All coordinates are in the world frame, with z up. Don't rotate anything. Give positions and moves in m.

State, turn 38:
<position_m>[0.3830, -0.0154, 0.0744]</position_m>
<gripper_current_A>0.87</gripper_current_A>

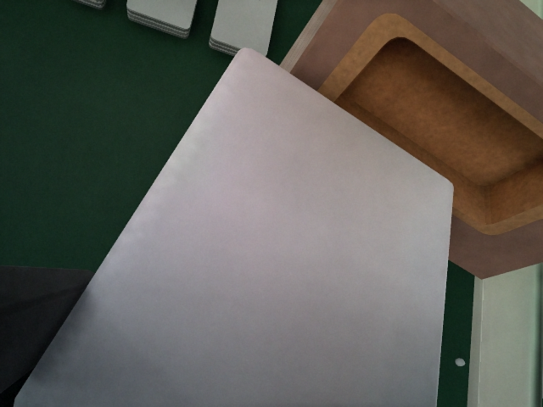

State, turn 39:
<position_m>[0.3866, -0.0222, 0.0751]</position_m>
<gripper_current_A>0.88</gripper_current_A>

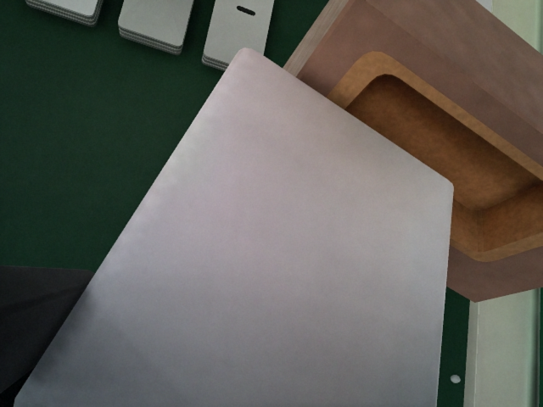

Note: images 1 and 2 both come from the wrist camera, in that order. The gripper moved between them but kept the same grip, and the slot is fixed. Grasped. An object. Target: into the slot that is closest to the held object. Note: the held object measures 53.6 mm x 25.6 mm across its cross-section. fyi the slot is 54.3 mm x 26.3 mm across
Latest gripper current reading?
0.88 A
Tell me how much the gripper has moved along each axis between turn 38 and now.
[0.0036, -0.0068, 0.0007]
